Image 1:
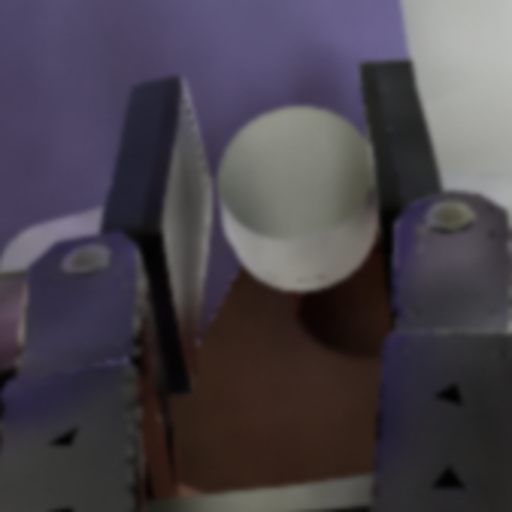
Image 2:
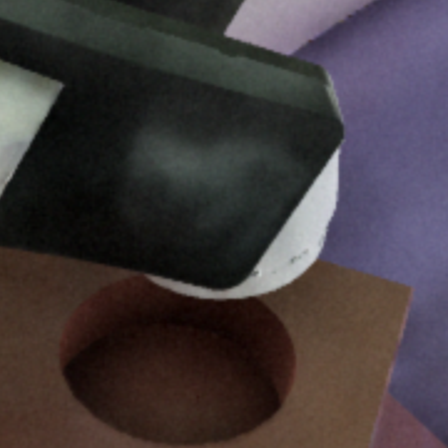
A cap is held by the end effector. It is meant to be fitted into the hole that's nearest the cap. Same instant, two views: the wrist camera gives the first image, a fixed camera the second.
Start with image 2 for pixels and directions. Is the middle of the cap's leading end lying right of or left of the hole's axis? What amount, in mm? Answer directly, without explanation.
Right, 1.3 mm

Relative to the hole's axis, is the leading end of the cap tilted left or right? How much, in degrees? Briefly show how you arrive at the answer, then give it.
Leading end at [223, 225]
10 mm back along its center line: [226, 152]
If it were straight, that would be at [239, 151]
The difference has a component of 13.2 px left
At about 10.58 px/mm, that's 13.2 / 10.58 = 1.2 mm
Its back end leans asin(1.2 / 10) = 7° that way, so its leading end points right
Answer: Right, 7 degrees

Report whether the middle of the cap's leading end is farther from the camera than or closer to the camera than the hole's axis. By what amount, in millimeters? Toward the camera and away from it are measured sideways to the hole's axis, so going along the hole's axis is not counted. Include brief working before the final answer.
Image 2: leading end at [223, 225], hole at [181, 353]
Image 1: leading end at [304, 224], hole at [370, 285]
Let g be the gap along the axis, d the offset away from image 2's camera, and s the offset to the right in image 2
s ≈ 1.3 mm
In image 2 it looks 13.4 mm out along the axis: 0.67 g + 0.74 d = 13.4
In image 1 it looks -8.3 mm across the axis (right is positive): -0.95 d + 0.32 s = -8.3
Solving: g = 9.9 mm, d = 9.2 mm
Answer: Farther, 9.2 mm

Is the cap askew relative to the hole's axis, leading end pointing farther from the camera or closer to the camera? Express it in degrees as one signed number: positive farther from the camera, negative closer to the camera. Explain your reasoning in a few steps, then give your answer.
If it were straight, the cap would be seen about 48° from end-on
It's seen about 45° from end-on
Its back end leans 48 - 45 = 3° closer to the camera, so its leading end points farther from the camera
Answer: 3
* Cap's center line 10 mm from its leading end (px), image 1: [298, 184]
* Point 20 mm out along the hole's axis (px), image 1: [360, 192]
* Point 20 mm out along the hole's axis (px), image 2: [212, 208]
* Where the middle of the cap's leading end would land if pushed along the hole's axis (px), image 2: [208, 292]
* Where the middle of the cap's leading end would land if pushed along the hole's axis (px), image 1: [310, 267]

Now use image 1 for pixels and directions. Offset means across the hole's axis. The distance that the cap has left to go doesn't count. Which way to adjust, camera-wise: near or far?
Near.

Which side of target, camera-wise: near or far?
Far.

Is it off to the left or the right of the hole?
left

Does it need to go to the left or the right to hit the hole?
right
